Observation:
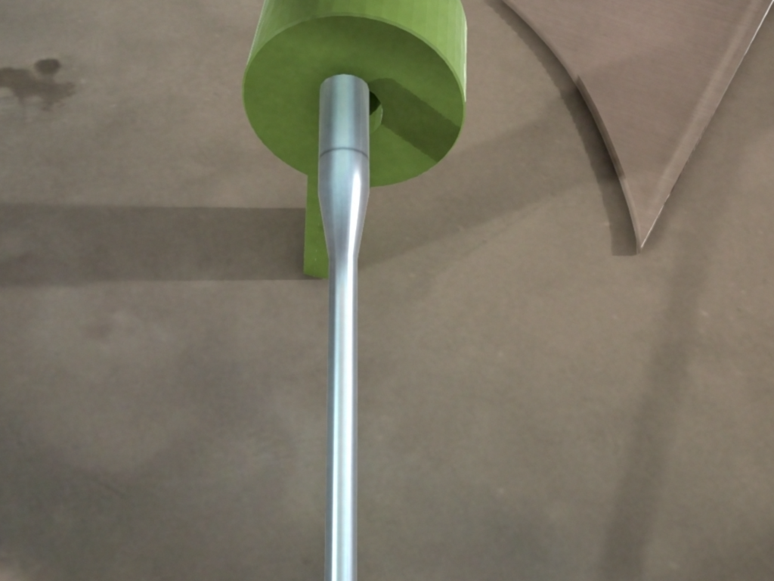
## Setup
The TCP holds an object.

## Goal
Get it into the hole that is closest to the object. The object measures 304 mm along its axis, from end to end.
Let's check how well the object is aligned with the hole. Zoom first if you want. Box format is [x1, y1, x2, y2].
[200, 0, 550, 350]
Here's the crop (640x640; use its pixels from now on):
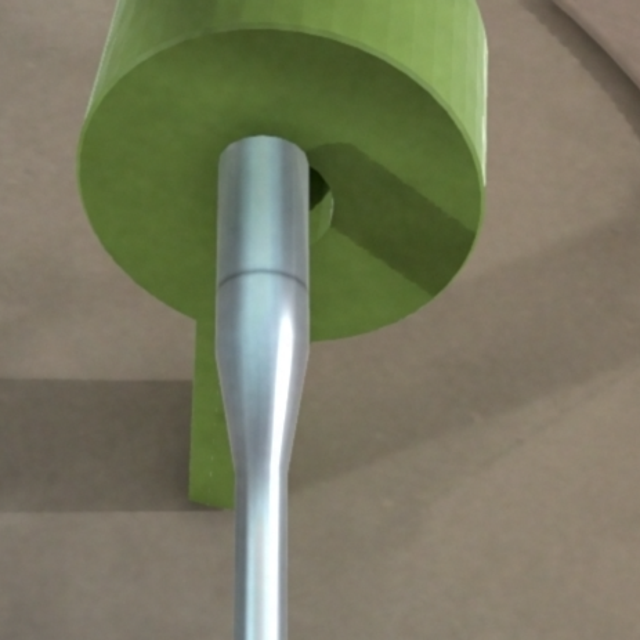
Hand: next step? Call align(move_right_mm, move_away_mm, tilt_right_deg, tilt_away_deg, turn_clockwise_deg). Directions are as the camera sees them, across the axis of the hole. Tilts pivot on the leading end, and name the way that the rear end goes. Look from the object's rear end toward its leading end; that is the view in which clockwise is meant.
align(3.4, 11.9, -7, -20, 0)
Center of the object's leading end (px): [263, 163]
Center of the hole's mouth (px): [279, 204]
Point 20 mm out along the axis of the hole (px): [266, 297]
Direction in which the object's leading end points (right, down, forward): [0.00, -0.97, 0.24]
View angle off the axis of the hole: 42 degrees
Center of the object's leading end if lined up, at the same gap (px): [276, 226]
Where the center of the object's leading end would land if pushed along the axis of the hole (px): [267, 140]
